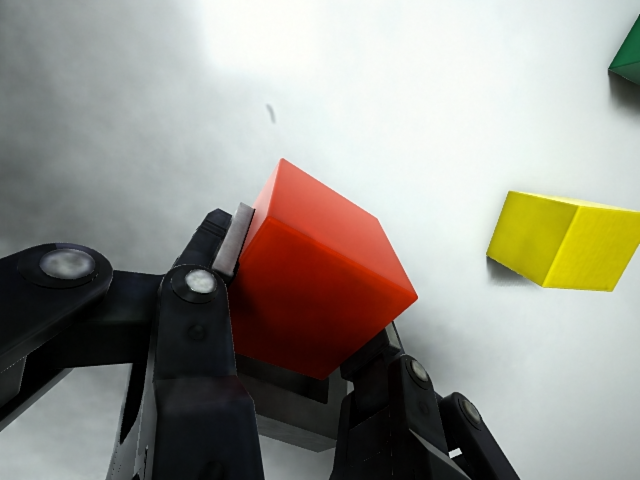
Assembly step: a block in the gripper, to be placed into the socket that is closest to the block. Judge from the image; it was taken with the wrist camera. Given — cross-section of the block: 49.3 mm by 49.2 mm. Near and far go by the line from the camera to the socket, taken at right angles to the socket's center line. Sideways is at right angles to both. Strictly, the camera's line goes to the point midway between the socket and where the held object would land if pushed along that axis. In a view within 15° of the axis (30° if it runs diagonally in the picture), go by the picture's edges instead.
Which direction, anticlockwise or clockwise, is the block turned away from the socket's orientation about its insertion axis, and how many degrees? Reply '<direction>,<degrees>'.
anticlockwise,5
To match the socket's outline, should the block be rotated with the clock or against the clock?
with
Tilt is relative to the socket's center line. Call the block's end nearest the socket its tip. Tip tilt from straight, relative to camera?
10° toward the camera.
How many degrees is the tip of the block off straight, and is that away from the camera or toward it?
10°, toward the camera
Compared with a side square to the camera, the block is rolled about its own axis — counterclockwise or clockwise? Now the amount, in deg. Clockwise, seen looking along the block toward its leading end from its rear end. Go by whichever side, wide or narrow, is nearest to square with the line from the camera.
Counterclockwise, 23°
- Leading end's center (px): (269, 307)
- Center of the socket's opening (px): (284, 324)
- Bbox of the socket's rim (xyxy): [204, 259, 335, 405]
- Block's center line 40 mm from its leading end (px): (325, 237)
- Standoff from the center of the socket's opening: 7.4 mm
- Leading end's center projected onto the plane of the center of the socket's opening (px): (262, 315)
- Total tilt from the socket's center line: 10°
